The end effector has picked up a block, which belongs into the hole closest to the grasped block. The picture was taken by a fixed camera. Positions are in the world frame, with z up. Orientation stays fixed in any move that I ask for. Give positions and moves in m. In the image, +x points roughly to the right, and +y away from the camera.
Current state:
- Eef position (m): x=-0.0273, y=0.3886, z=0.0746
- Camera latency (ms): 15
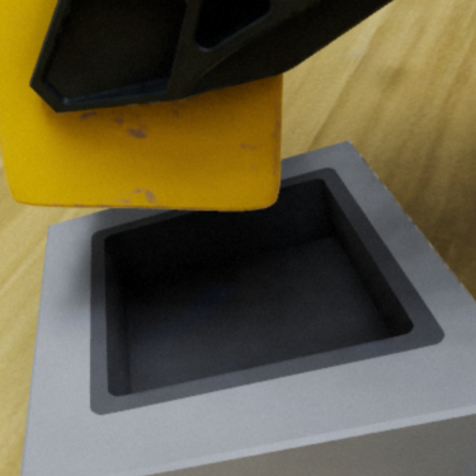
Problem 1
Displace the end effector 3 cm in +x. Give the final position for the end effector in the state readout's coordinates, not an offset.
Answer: x=0.0027, y=0.3886, z=0.0746

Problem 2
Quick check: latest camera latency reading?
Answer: 15 ms

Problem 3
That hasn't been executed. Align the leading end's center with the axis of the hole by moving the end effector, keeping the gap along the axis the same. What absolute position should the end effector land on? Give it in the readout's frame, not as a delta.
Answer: x=-0.0214, y=0.3807, z=0.0746
